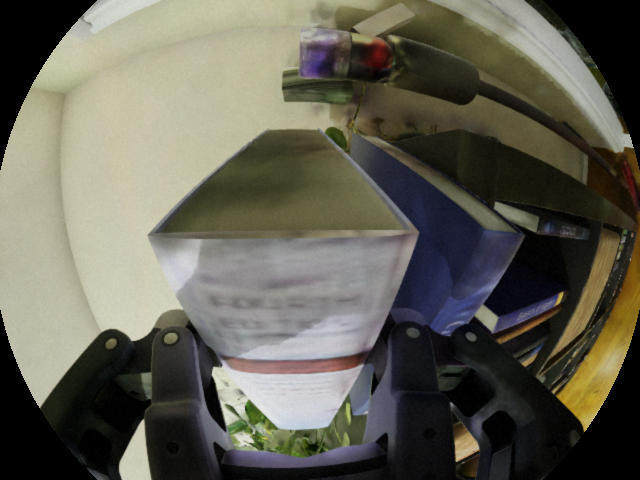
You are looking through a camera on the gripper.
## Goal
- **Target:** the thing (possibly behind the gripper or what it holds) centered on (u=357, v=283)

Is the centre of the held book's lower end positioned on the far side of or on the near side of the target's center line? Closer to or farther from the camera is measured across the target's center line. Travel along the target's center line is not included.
Near side
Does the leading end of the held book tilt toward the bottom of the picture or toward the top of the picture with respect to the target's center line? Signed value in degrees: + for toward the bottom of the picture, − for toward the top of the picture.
-0.7
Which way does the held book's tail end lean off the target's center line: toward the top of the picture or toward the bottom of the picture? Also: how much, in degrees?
Down, 0.7°
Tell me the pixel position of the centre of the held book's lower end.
x=324, y=284
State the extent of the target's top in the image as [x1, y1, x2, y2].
[332, 128, 484, 415]
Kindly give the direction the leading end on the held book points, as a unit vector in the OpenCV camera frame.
[0.99, -0.02, 0.10]
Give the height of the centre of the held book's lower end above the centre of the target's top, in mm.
36 mm
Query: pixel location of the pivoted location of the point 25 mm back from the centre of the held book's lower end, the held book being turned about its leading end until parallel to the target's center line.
x=294, y=284
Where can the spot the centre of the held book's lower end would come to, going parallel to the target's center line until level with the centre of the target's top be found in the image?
x=365, y=282
